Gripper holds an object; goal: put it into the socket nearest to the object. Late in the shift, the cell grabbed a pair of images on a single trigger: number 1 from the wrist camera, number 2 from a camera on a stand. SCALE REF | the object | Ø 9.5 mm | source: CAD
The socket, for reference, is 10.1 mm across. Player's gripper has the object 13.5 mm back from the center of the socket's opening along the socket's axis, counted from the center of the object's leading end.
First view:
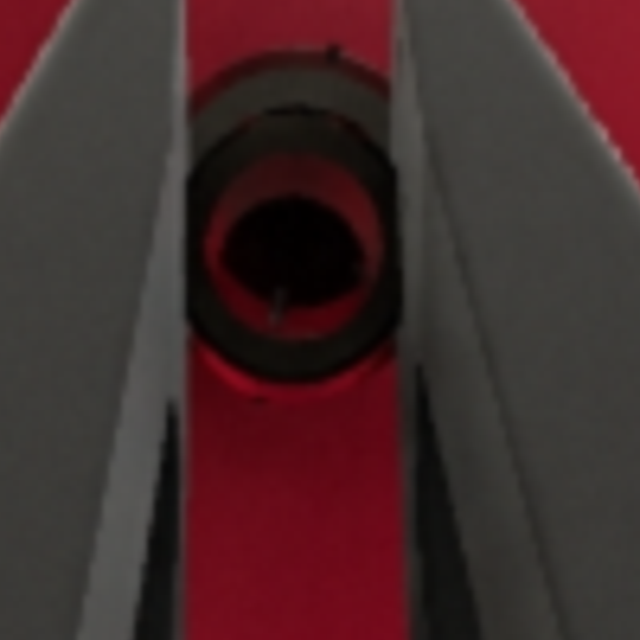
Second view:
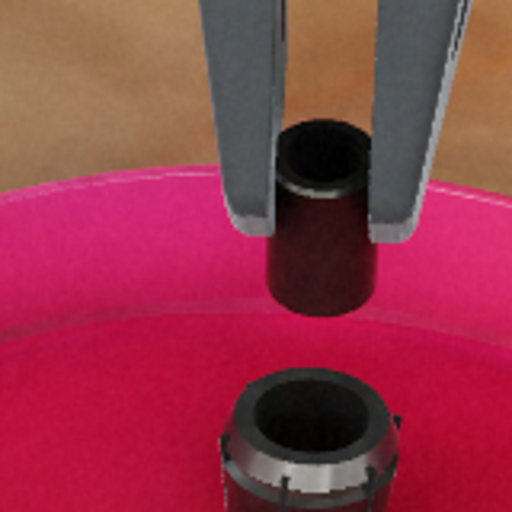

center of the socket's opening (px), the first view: (298, 220)
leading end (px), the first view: (291, 277)
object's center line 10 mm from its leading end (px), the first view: (293, 256)
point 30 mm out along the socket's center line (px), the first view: (290, 256)
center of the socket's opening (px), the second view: (311, 415)
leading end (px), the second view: (321, 281)
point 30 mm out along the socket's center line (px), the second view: (326, 136)
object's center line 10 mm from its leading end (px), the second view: (323, 197)
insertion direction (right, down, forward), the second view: [-0.01, 0.79, 0.62]
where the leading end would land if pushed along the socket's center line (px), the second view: (314, 403)
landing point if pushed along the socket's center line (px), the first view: (294, 259)

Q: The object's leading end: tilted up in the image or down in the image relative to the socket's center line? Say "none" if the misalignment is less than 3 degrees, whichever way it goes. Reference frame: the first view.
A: down

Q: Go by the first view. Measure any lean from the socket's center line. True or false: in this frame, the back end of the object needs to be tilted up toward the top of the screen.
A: False

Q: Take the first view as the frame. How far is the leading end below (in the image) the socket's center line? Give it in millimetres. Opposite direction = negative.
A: 1.7

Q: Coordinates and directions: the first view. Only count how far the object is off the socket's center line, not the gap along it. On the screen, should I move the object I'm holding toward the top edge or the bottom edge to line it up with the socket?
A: top
